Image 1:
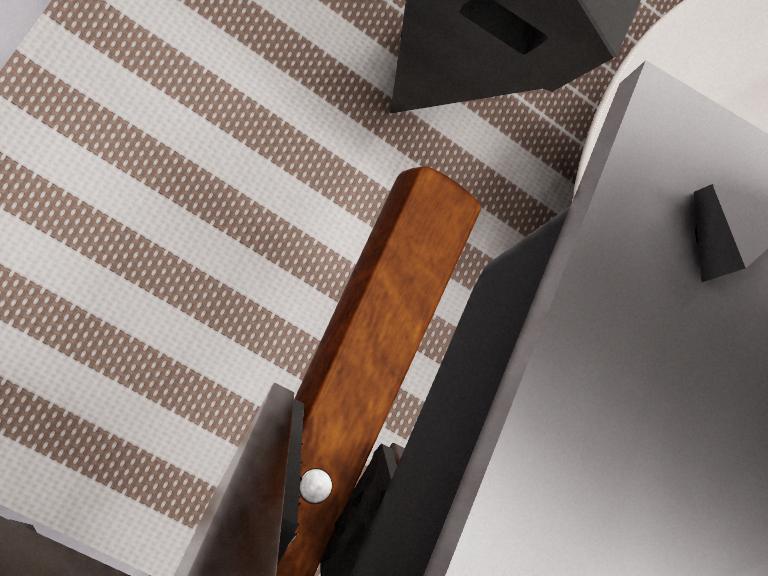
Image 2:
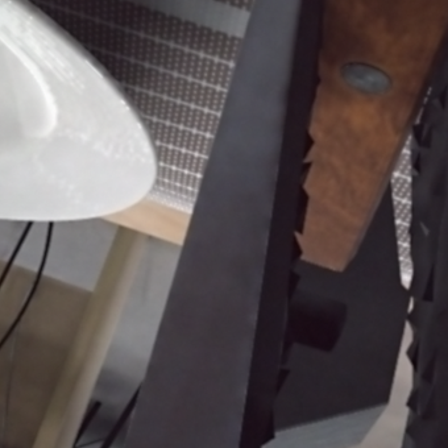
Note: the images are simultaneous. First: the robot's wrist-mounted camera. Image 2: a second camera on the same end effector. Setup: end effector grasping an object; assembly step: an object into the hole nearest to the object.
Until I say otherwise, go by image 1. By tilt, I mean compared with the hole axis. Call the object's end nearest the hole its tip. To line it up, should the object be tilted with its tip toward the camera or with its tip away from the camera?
Tilt it 4° with its tip toward the camera.
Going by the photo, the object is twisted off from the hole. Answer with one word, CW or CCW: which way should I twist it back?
CCW
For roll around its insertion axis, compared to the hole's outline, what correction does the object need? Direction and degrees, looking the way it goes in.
Counterclockwise 3°
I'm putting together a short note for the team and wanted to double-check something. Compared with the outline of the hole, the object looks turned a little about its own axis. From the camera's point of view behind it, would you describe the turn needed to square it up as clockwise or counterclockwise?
Counterclockwise
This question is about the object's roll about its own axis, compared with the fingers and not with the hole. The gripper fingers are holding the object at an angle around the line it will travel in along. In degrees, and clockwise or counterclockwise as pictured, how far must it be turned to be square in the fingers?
11 degrees, counterclockwise
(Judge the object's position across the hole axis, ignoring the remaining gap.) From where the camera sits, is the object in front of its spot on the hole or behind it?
behind
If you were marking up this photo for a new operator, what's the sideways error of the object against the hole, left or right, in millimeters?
Right, 2 mm
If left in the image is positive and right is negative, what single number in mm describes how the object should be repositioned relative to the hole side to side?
+2 mm
